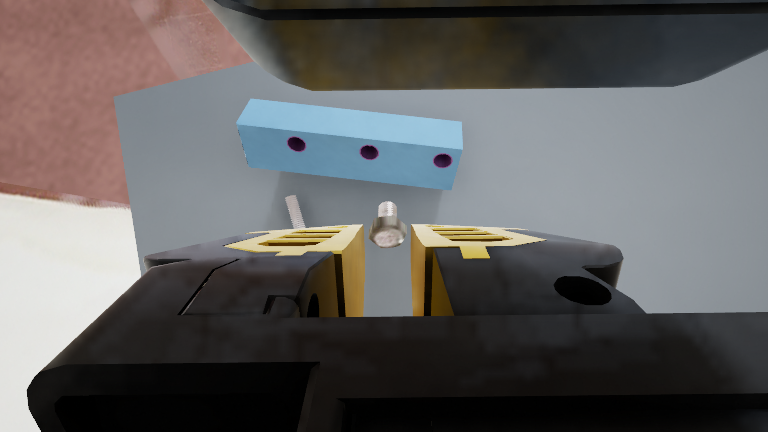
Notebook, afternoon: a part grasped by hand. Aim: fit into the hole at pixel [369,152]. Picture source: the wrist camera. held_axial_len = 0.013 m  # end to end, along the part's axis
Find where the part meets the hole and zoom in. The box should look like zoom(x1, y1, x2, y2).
zoom(300, 90, 470, 260)
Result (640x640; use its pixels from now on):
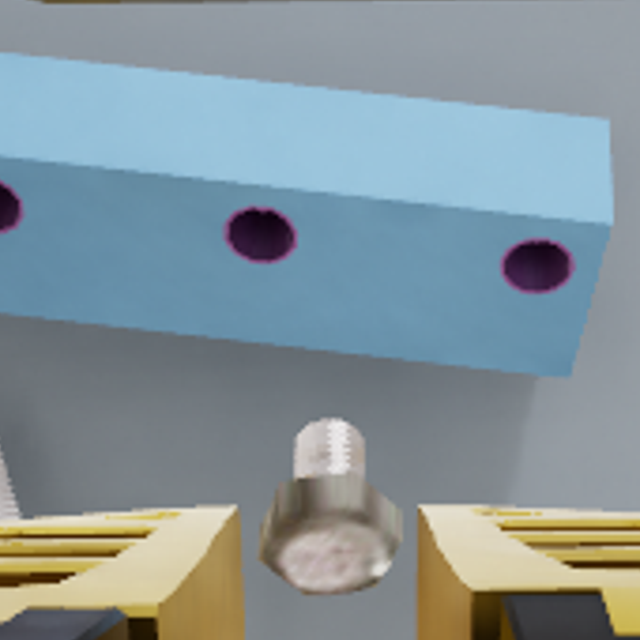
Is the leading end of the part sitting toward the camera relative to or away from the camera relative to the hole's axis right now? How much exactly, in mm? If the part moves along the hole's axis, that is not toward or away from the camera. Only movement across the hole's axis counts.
toward, 3 mm
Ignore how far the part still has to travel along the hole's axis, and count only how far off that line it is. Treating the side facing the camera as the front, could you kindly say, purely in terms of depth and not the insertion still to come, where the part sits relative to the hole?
In front of it
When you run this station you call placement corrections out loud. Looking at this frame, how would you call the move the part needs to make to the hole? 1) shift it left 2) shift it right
1
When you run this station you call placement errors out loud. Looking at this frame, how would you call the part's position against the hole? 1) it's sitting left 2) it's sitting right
2
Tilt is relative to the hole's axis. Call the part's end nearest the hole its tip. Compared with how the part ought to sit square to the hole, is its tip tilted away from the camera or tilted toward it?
Away from the camera
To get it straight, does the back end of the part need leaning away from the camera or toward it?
Away from the camera
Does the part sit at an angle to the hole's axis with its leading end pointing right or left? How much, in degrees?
left, 5 degrees
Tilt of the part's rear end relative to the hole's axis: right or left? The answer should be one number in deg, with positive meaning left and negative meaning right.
-5
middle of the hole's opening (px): (260, 235)
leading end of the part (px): (329, 445)
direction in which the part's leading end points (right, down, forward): [0.01, -0.70, 0.72]
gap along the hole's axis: 30 mm
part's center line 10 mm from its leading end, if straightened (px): (317, 535)
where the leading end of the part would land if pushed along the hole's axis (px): (359, 225)
